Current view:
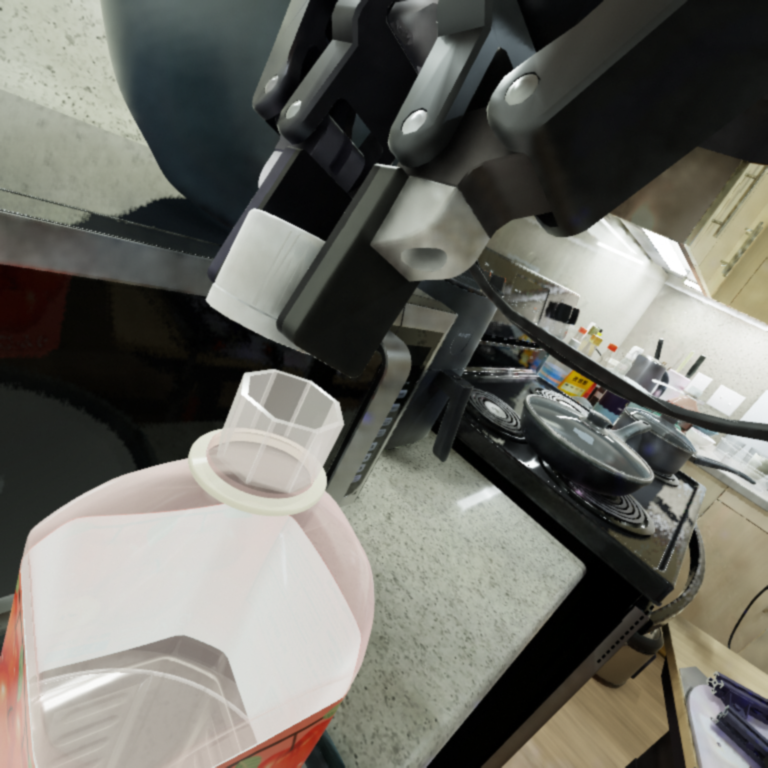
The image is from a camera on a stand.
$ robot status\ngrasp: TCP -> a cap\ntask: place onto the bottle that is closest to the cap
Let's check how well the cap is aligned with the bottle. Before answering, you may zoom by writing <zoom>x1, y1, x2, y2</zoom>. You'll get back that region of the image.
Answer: <zoom>50, 140, 380, 470</zoom>
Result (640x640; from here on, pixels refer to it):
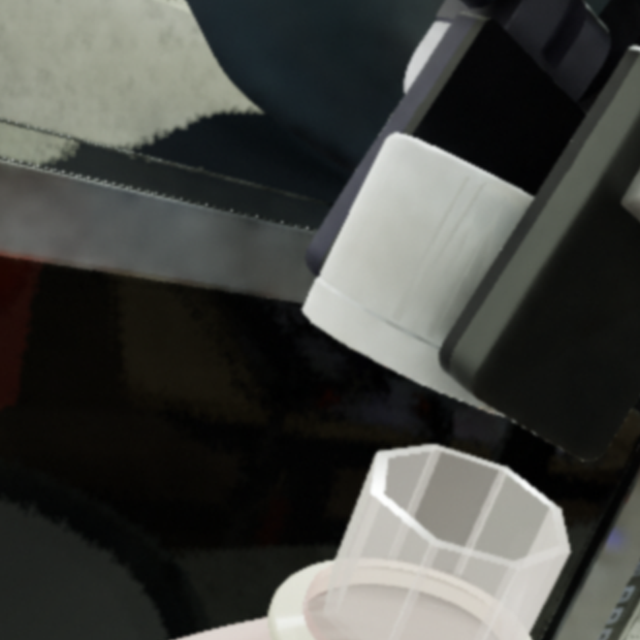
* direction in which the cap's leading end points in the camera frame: [-0.46, 0.88, 0.16]
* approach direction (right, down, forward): [-0.44, 0.83, 0.36]
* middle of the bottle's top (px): (474, 501)
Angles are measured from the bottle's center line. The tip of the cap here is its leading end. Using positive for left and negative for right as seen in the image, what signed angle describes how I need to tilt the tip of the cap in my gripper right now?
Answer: -2°
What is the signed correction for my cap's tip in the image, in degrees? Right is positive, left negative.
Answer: 2°
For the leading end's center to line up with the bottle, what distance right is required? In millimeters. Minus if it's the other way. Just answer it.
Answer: +10.1
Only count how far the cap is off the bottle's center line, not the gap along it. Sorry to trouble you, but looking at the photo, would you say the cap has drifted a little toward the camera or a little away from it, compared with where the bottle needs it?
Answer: away
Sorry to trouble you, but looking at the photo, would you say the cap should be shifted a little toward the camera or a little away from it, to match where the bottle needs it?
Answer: toward
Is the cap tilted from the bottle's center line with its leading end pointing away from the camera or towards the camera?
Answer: towards
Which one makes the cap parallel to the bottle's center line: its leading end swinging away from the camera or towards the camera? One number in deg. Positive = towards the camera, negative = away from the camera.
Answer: -12
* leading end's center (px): (433, 374)
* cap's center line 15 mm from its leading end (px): (487, 259)
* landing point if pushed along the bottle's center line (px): (406, 441)
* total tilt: 12°
